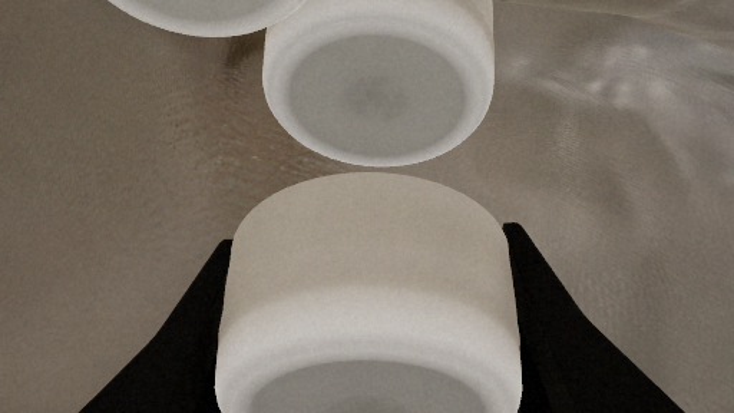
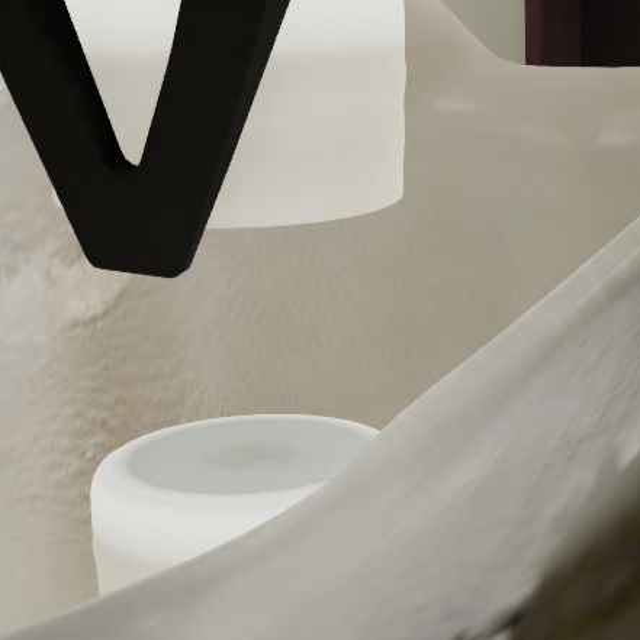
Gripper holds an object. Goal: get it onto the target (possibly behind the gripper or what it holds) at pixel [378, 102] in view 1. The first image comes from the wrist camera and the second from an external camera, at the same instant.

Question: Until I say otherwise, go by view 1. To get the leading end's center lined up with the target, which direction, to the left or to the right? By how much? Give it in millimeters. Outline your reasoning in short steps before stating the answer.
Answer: Leading end at [370, 264], target at [378, 102]
Gap along the axis ≈ 42.3 mm
Pushed straight on, it lands at [377, 103]
Its miss has a component of 0.9 px to the left
Scale that way ≈ 4.45 px/mm
Offset = 0.9 / 4.45 = 0.2 mm
=> right, 0.2 mm
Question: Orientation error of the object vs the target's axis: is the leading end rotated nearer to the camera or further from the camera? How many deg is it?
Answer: further, 5°
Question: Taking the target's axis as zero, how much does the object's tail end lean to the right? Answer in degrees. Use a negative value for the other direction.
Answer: 1
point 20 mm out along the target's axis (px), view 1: [375, 173]
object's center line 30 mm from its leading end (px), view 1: [368, 408]
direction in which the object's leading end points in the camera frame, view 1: [0.01, -0.77, 0.64]
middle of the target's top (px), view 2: [247, 452]
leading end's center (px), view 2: [227, 192]
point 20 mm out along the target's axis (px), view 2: [238, 333]
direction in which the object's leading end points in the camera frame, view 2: [0.02, 0.94, 0.34]
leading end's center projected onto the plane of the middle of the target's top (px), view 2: [247, 452]
